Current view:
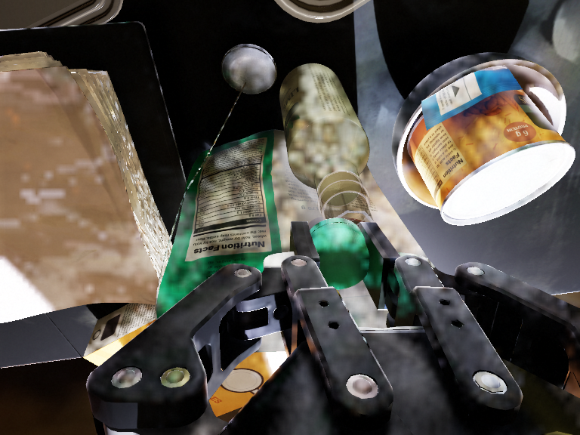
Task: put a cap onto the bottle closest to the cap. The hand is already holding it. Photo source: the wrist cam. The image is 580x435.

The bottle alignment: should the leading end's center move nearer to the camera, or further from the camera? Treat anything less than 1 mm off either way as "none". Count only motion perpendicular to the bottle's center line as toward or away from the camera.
Further
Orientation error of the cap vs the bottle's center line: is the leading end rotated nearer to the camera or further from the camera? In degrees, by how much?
Further, 5 degrees
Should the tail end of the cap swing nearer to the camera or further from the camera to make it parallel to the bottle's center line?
Further
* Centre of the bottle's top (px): [351, 227]
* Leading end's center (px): [333, 241]
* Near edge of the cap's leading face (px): [326, 218]
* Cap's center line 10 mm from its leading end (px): [337, 256]
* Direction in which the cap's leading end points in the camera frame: [-0.06, -0.56, 0.83]
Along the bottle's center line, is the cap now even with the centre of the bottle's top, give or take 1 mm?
No
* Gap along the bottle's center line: 9.5 mm
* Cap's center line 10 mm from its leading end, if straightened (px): [337, 257]
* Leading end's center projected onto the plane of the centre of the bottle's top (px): [330, 227]
